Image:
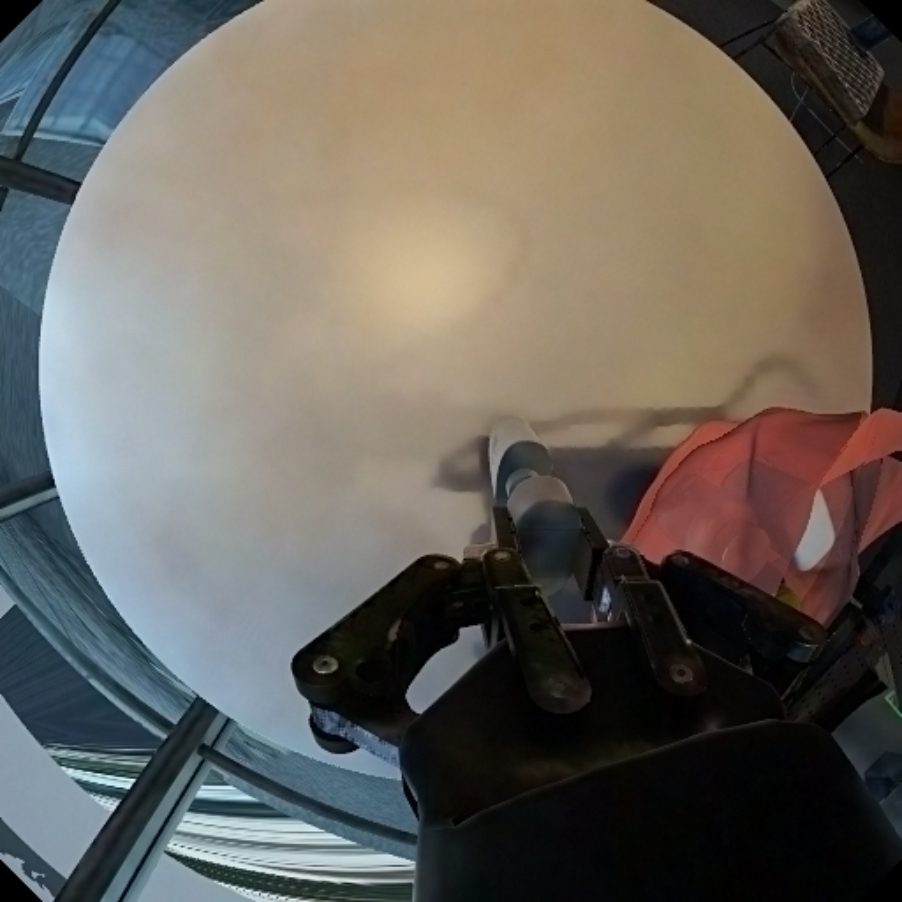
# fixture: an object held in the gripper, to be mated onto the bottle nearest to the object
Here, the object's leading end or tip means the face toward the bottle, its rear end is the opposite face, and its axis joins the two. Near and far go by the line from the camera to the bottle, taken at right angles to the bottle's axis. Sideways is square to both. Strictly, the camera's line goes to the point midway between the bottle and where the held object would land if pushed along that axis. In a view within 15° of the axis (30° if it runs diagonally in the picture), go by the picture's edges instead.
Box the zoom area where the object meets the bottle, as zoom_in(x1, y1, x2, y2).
zoom_in(430, 430, 610, 610)
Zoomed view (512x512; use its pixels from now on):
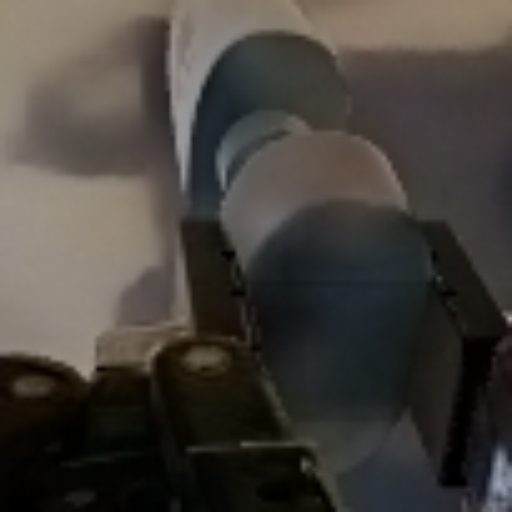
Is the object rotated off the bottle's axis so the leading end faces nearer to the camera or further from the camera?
Nearer
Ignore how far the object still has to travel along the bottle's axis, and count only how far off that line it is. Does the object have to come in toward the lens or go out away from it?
in
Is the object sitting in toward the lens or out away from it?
out
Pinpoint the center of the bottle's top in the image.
(278, 186)
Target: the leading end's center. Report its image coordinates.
(303, 272)
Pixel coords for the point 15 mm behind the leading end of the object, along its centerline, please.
(320, 329)
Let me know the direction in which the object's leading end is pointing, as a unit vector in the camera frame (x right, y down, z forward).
[0.02, -0.36, 0.93]
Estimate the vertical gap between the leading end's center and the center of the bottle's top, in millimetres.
22
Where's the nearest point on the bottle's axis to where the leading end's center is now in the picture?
(295, 235)
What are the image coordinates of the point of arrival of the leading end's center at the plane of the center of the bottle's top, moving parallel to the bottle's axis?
(286, 219)
